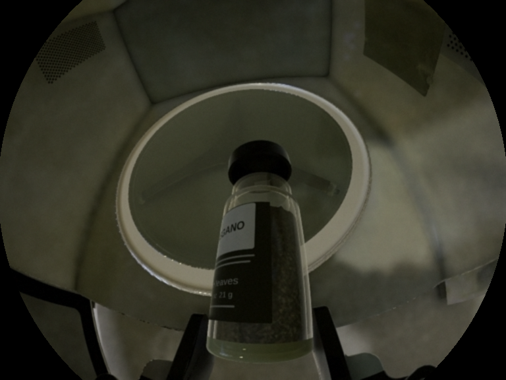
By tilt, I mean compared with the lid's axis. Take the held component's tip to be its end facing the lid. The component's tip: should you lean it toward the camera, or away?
toward
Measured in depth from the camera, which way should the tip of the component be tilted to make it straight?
Toward the camera
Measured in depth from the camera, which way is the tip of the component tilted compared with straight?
Away from the camera
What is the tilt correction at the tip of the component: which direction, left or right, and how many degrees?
Left, 4.2°
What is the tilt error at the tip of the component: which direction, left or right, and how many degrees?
Right, 4.2°
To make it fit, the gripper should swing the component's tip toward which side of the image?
Left
